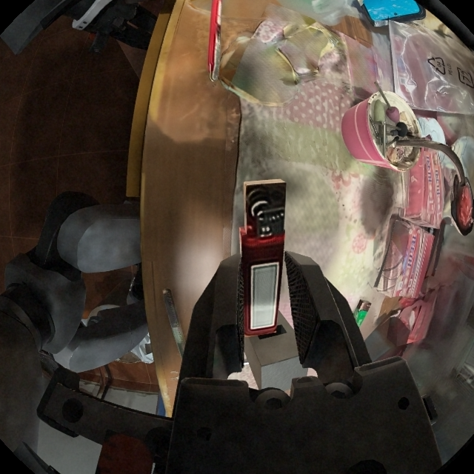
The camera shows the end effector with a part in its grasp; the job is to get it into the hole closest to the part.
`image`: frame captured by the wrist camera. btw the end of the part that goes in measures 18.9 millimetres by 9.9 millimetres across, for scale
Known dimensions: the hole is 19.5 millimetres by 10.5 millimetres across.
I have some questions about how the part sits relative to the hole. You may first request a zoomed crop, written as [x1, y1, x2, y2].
[160, 210, 340, 390]
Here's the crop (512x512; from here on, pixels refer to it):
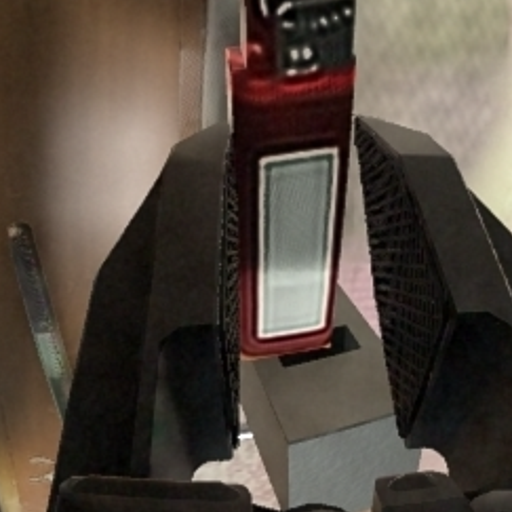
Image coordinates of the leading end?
(282, 340)
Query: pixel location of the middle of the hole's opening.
(316, 345)
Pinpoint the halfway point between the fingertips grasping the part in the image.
(286, 130)
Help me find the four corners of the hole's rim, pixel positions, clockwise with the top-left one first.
(270, 342), (345, 324), (362, 348), (283, 368)
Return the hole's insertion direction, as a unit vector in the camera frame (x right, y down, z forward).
[0.08, 0.97, 0.23]
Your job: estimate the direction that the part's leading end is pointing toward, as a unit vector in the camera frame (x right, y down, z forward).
[0.06, 0.90, 0.43]
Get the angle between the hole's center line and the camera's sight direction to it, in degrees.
51
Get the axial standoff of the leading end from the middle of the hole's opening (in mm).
10.9
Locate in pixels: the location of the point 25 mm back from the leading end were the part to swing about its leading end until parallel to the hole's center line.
(278, 239)
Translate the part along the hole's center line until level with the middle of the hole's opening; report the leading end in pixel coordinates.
(284, 377)
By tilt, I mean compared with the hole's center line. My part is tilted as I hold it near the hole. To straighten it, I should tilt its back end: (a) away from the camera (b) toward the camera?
a
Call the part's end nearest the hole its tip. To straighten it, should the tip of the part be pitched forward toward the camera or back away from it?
The tip should be pitched forward toward the camera.
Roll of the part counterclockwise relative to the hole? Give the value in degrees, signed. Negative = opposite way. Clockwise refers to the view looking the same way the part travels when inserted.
-8
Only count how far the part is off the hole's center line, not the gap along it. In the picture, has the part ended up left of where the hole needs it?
Yes
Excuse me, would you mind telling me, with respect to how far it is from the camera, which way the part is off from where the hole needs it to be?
Too near the camera
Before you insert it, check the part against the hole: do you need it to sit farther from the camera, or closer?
Farther
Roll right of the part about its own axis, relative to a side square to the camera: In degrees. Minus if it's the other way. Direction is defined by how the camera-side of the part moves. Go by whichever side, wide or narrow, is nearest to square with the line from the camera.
10
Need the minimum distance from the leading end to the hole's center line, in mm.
13.3
